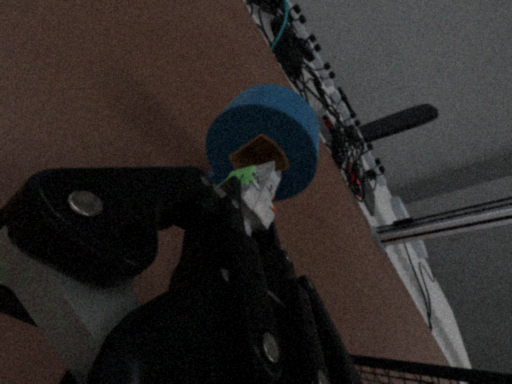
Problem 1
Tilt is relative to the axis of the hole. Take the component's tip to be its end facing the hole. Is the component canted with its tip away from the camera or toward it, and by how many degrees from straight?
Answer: Tip toward the camera, 6°
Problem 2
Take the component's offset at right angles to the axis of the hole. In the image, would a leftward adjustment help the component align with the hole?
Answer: Yes
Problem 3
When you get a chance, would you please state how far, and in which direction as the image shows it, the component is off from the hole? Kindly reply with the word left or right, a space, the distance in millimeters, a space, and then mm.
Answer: right 4 mm
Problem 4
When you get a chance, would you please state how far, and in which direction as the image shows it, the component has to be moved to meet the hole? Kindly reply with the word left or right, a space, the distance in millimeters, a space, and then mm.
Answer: left 4 mm
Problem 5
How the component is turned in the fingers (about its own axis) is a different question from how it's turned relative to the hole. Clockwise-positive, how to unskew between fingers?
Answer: -7°
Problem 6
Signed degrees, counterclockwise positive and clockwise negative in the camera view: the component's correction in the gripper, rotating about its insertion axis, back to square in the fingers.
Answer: 7°
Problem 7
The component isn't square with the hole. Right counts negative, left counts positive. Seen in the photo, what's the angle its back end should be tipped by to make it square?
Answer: -5°
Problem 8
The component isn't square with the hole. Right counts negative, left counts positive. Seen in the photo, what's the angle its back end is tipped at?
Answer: 5°
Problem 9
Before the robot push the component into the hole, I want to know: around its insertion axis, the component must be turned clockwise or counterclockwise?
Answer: Counterclockwise
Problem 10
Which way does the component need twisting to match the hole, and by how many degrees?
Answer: Counterclockwise, 9°
